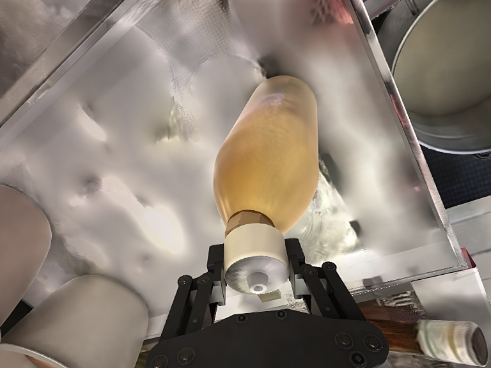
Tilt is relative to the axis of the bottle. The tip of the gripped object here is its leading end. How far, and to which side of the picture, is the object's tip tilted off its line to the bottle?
13° to the left
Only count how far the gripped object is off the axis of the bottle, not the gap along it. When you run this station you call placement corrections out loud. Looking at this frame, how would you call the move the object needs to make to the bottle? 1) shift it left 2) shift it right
1
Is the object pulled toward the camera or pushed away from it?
pulled
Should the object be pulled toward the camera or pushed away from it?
pushed
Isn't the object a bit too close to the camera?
Yes
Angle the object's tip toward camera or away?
away
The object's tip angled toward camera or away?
toward
